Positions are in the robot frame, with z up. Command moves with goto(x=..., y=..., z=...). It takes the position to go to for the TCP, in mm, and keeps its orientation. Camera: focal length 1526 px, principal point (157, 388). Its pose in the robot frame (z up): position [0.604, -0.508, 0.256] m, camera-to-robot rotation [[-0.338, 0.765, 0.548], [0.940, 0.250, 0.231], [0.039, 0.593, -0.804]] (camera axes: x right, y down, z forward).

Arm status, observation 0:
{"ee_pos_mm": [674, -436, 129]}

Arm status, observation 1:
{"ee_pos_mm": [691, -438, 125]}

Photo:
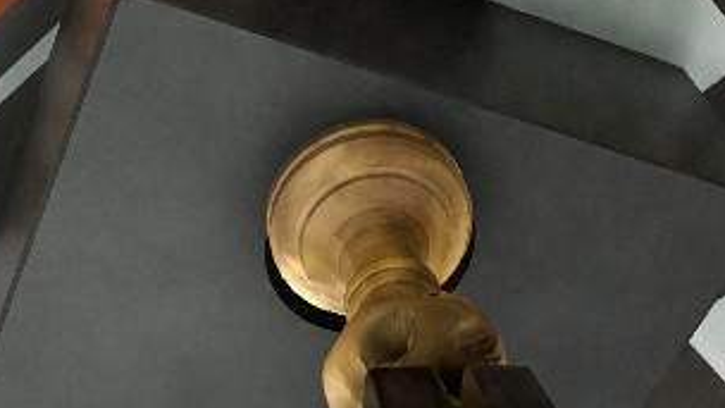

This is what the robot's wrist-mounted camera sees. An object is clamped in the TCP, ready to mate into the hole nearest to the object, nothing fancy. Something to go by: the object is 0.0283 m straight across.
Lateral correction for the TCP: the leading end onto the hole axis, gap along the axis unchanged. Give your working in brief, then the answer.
Now at [691, -438, 125]
Move by [6, 4, 0]
x: 691 + 6 = 697
y: -438 + 4 = -434
z: 125 + 0 = 125
Final answer: goto(x=697, y=-434, z=125)
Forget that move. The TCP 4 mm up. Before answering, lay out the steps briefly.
Now at [691, -438, 125]
Move by [0, 0, 4]
x: 691 + 0 = 691
y: -438 + 0 = -438
z: 125 + 4 = 129
Final answer: goto(x=691, y=-438, z=129)
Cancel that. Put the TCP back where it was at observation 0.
goto(x=674, y=-436, z=129)
